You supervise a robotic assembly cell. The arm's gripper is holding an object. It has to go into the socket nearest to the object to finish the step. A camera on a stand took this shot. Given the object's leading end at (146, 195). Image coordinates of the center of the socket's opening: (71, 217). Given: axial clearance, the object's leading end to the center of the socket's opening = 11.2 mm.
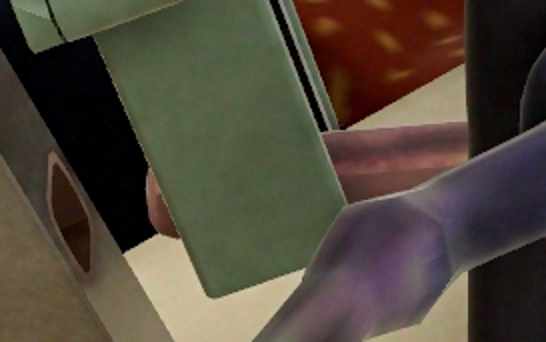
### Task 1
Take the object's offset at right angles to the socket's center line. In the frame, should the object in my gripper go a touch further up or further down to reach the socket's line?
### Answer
up

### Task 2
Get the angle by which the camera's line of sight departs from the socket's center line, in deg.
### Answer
77.5°

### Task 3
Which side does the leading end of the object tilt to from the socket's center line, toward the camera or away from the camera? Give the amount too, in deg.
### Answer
toward, 10.7°

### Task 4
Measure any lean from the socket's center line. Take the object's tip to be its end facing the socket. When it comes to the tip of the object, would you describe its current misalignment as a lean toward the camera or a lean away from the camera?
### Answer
Toward

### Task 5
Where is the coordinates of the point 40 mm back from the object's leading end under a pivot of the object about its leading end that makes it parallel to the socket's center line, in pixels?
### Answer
(396, 74)

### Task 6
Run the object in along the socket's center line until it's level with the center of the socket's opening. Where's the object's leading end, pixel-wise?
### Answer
(78, 228)

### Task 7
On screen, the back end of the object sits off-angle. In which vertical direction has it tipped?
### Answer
Down

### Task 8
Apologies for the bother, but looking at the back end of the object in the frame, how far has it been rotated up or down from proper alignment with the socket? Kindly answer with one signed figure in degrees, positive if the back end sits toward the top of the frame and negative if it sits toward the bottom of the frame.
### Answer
-20.4°

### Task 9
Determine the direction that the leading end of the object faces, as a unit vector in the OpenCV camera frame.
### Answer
[-1.00, 0.09, 0.03]

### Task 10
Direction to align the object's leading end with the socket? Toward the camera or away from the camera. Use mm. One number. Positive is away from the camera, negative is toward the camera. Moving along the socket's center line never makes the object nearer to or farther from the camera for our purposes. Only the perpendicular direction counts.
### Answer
-0.8

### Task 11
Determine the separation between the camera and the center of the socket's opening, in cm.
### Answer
47.6 cm

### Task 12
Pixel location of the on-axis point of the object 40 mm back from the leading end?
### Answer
(423, 169)

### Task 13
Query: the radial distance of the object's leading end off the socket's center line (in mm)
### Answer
2.1 mm
